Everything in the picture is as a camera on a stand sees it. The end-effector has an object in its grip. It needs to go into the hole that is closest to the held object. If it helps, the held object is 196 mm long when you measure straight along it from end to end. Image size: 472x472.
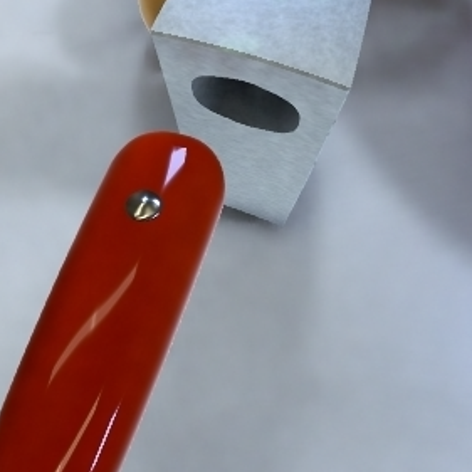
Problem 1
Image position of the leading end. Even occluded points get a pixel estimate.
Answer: (183, 146)
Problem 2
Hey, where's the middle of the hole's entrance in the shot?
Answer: (244, 105)
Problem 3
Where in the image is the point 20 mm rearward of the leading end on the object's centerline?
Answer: (139, 251)
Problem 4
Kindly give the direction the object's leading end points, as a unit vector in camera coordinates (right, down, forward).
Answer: [0.35, -0.87, 0.34]
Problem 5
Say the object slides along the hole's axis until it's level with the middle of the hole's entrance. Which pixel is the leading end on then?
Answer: (209, 82)
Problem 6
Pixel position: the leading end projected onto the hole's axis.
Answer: (220, 168)
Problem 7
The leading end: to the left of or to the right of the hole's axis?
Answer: Left
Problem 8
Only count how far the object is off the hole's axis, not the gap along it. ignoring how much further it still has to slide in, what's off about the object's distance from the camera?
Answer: it's too close
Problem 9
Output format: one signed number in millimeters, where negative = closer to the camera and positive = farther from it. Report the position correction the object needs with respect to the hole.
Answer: 3.1
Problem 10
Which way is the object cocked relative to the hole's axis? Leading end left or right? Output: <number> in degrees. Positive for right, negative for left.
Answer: -1
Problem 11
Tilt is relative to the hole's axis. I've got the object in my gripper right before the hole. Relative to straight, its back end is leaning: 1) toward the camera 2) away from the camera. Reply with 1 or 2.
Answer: 1
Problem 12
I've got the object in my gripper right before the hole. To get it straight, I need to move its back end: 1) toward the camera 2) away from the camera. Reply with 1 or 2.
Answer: 2
